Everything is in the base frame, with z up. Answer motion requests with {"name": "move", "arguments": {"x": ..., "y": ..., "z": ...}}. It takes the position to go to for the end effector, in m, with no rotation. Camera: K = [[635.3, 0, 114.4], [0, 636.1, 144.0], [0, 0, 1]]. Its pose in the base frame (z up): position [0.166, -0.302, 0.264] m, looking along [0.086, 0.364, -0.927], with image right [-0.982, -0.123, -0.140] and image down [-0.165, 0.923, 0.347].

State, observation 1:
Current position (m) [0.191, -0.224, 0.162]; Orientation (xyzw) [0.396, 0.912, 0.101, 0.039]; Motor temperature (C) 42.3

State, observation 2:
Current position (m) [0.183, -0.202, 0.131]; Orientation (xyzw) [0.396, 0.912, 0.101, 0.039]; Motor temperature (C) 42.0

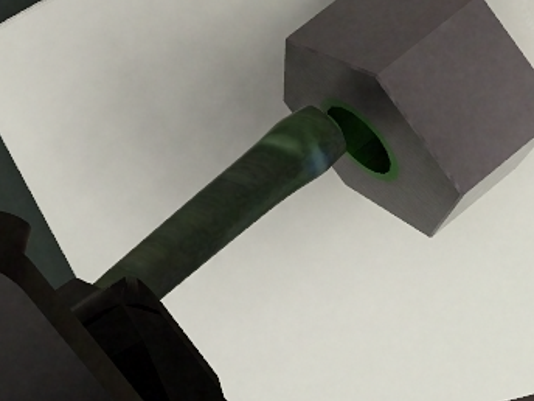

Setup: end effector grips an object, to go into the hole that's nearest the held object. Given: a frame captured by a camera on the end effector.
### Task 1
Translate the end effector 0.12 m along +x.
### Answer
{"name": "move", "arguments": {"x": 0.303, "y": -0.202, "z": 0.131}}
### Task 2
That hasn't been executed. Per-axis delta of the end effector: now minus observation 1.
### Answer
[-0.008, 0.022, -0.031]
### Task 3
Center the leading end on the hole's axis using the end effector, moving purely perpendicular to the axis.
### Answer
{"name": "move", "arguments": {"x": 0.177, "y": -0.196, "z": 0.132}}
